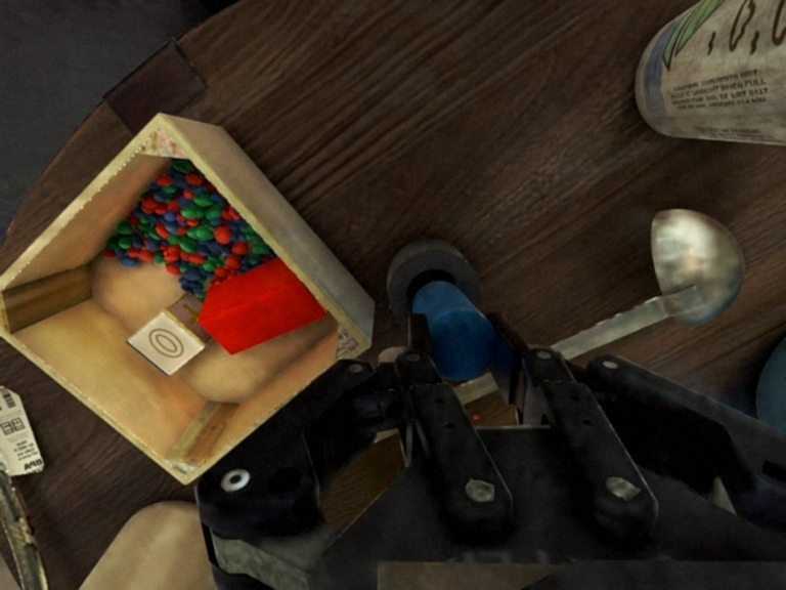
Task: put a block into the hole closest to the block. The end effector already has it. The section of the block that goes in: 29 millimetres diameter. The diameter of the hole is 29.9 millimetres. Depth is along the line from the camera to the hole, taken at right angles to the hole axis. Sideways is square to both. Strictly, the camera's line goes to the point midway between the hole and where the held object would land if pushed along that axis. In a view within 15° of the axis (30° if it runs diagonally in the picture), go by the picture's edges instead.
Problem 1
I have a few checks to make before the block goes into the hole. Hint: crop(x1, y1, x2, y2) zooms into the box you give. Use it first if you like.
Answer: crop(330, 200, 500, 370)
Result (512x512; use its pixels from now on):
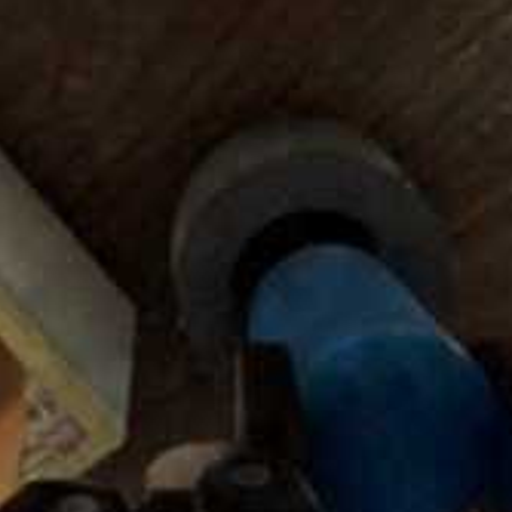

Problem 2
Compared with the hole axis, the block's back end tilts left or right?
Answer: right

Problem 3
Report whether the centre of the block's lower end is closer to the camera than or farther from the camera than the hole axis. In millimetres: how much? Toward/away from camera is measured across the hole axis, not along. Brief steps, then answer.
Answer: Leading end at (327, 322), hole at (313, 290)
Gap along the axis ≈ 1.6 mm
Pushed straight in, it lands at (325, 319)
Its miss has a component of 32.1 px farther from the camera
Scale that way ≈ 5.22 px/mm
Offset = 32.1 / 5.22 = 6.1 mm
So: 6.1 mm farther

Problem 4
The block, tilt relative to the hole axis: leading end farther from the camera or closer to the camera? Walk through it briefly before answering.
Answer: If it were straight, the block would be seen about 22° from end-on
It's seen about 17° from end-on
Its back end leans 22 - 17 = 5° closer to the camera, so its leading end points farther from the camera
So: farther
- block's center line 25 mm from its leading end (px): (349, 363)
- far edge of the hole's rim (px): (338, 363)
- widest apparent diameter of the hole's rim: 167 px
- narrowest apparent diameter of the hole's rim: 157 px
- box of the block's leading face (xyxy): [247, 243, 406, 400]
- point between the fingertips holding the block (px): (370, 403)
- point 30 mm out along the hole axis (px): (334, 352)
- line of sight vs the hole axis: 20°
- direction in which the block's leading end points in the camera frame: [-0.03, -0.23, 0.97]
